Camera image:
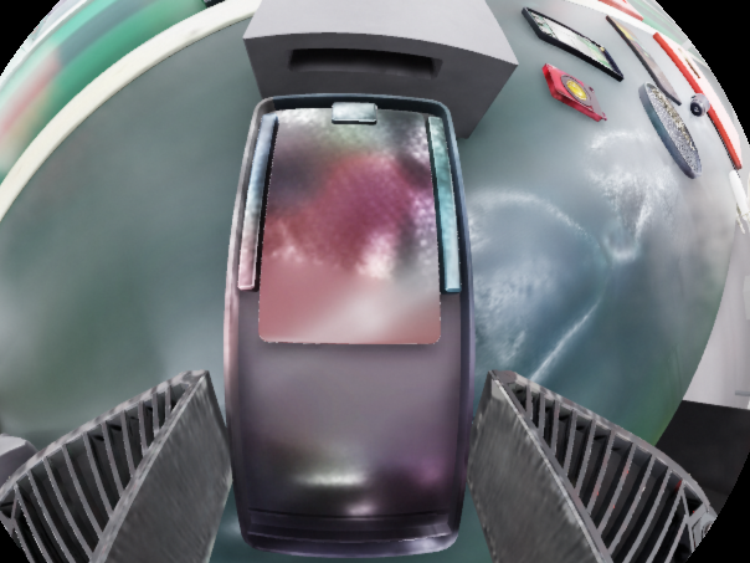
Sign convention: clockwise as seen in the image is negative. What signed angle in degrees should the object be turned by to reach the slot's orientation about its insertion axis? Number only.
-2
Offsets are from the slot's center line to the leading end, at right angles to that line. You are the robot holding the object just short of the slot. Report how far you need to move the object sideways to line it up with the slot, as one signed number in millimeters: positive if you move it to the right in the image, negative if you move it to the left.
+3.0 mm
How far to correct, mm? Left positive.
-3.0 mm
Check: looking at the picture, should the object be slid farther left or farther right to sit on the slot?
Farther right
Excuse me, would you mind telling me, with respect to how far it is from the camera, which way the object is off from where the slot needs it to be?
Too near the camera
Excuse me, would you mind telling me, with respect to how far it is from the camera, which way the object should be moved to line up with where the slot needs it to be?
Farther from the camera
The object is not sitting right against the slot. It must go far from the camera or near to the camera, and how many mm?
Far from the camera, by 7.3 mm.
